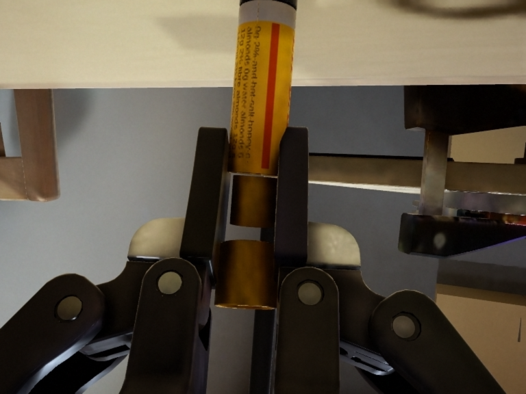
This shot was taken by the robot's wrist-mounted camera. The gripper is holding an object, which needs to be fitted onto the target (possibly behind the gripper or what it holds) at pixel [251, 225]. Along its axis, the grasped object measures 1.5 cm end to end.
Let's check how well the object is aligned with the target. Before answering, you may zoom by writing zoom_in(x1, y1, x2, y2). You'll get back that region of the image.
zoom_in(180, 170, 320, 310)
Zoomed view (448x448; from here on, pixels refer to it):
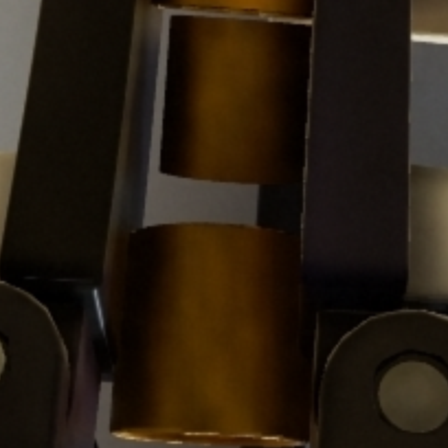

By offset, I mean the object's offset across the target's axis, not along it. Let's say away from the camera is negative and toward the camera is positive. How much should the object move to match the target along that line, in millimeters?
-3 mm

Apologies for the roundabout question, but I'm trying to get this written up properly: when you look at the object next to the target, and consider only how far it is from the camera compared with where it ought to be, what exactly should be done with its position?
Move it farther from the camera

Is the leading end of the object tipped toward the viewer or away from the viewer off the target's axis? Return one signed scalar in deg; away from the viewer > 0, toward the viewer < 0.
18.7

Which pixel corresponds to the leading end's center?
(220, 241)

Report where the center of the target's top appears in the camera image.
(230, 175)

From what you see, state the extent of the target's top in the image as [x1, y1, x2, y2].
[159, 167, 301, 184]

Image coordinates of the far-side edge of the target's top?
(230, 169)

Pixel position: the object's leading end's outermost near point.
(221, 221)

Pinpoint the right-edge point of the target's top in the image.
(301, 181)

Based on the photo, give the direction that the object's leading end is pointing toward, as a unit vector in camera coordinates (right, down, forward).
[0.04, -0.96, 0.29]

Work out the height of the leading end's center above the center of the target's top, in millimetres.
5

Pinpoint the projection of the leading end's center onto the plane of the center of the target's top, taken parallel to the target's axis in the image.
(225, 179)

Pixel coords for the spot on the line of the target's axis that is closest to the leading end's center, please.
(225, 235)
